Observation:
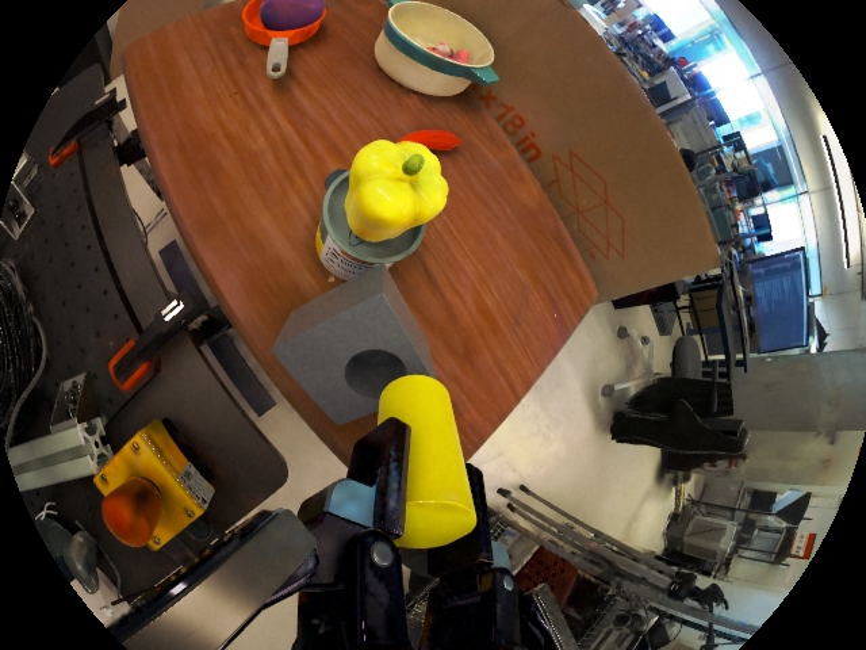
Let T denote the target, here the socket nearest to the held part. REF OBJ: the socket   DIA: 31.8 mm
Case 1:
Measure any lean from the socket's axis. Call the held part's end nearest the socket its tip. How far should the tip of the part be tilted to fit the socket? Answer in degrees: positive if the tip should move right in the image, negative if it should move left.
-3°
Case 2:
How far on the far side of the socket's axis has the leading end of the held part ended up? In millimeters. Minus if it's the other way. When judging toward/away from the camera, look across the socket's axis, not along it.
-7.4
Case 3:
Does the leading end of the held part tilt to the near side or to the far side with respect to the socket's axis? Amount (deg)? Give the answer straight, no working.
far side, 5°
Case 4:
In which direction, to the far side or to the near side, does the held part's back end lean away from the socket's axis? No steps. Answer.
near side
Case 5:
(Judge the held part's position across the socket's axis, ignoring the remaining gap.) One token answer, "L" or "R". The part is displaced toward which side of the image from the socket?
R
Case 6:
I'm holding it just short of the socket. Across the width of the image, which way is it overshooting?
To the right.
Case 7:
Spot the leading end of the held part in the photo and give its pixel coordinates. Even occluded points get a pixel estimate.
(414, 403)
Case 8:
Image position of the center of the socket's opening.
(375, 375)
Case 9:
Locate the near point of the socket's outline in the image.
(373, 349)
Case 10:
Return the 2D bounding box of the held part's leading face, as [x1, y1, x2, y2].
[379, 374, 449, 428]
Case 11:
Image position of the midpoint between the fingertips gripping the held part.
(419, 457)
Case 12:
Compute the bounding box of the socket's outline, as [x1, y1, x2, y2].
[344, 349, 407, 398]
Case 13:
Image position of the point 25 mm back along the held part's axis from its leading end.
(417, 446)
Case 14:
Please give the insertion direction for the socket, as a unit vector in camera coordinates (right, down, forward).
[-0.13, -0.49, 0.86]
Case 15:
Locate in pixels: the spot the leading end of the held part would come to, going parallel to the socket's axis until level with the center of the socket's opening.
(409, 362)
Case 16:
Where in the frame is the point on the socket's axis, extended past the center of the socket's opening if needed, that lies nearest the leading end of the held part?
(375, 417)
